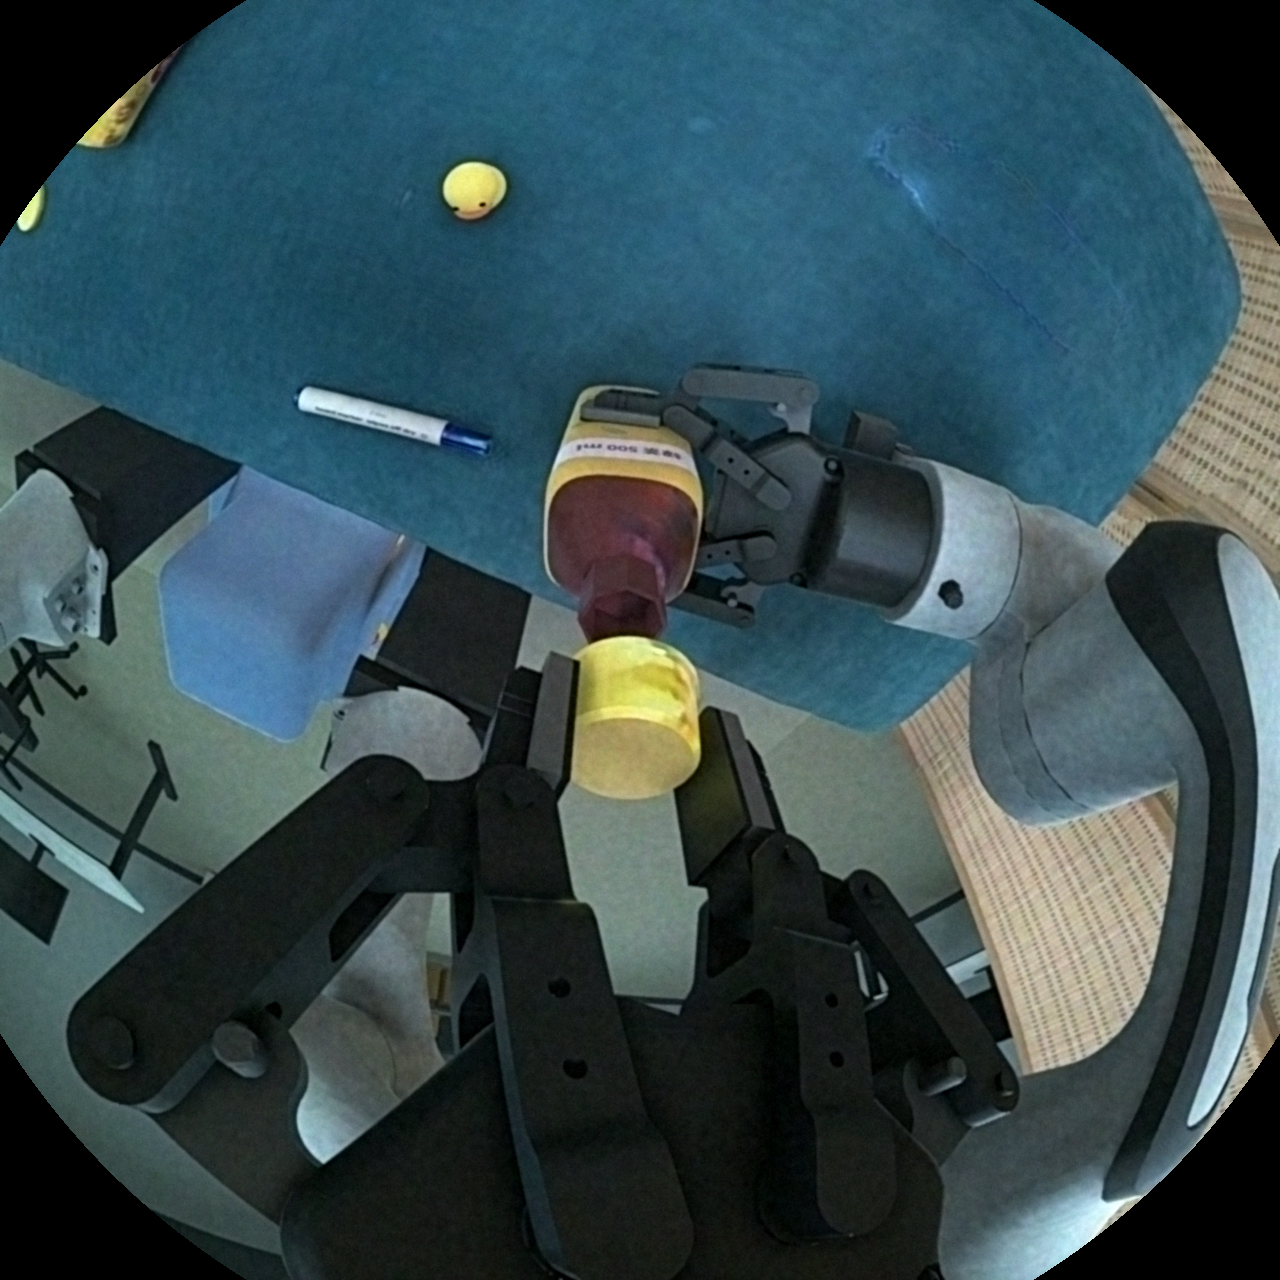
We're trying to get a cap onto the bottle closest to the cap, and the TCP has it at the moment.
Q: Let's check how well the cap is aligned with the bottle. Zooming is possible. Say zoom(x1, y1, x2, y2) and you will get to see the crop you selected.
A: zoom(440, 520, 790, 870)
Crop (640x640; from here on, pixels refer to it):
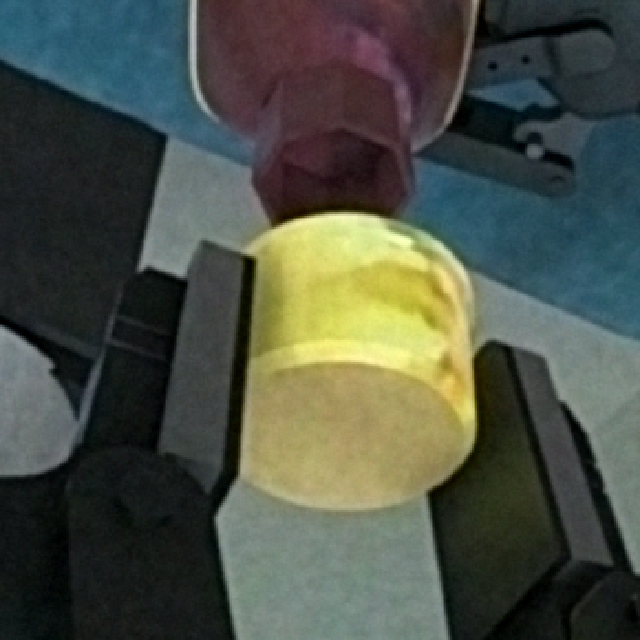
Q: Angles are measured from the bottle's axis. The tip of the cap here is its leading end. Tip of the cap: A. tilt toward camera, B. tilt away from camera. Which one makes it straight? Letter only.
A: A
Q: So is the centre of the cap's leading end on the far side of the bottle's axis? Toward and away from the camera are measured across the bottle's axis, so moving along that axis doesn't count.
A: no
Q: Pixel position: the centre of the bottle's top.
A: (334, 189)
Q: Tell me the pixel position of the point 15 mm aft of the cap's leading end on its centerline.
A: (345, 394)
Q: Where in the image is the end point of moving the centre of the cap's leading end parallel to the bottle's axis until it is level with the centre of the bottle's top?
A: (344, 143)
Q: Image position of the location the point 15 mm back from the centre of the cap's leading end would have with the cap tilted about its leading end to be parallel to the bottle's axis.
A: (349, 397)
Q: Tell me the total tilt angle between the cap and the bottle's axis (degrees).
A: 2.8
